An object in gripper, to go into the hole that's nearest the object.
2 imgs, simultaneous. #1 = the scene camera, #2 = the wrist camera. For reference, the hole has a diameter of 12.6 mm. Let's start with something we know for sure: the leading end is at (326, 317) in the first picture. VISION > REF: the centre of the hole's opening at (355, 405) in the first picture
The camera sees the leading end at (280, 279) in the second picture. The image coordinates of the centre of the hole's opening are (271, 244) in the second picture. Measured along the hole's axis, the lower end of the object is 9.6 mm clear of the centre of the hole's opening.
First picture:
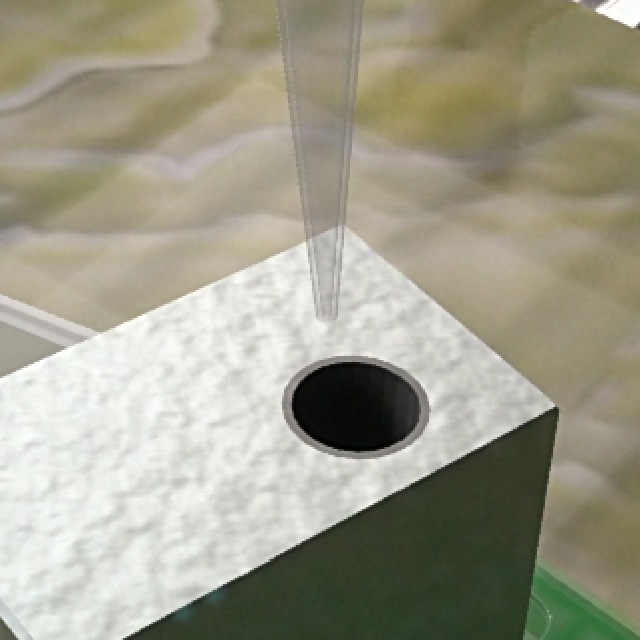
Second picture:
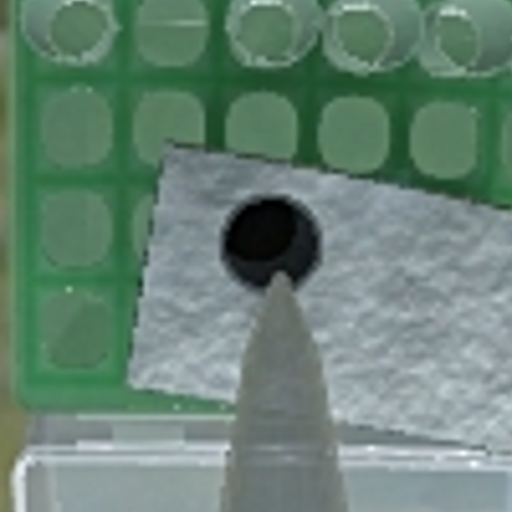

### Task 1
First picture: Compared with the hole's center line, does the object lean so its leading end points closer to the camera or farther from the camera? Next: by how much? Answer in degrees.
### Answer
8 deg closer
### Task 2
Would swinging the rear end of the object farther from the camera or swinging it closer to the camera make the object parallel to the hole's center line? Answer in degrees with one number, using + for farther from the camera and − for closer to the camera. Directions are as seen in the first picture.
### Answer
-8
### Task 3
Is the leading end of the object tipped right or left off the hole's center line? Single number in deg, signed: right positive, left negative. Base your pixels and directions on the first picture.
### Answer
+4
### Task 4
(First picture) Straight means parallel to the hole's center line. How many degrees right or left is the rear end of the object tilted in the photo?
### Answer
4° left.
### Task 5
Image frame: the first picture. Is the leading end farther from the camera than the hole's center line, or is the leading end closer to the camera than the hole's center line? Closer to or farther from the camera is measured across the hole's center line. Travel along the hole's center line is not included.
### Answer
farther
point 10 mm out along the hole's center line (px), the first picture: (361, 329)
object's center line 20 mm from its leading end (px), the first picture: (322, 134)
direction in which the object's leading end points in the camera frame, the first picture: [0.03, 0.87, 0.49]
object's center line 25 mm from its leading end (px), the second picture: (281, 333)
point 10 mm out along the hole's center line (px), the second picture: (275, 250)
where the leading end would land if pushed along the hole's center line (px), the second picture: (275, 272)
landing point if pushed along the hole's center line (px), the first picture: (322, 389)
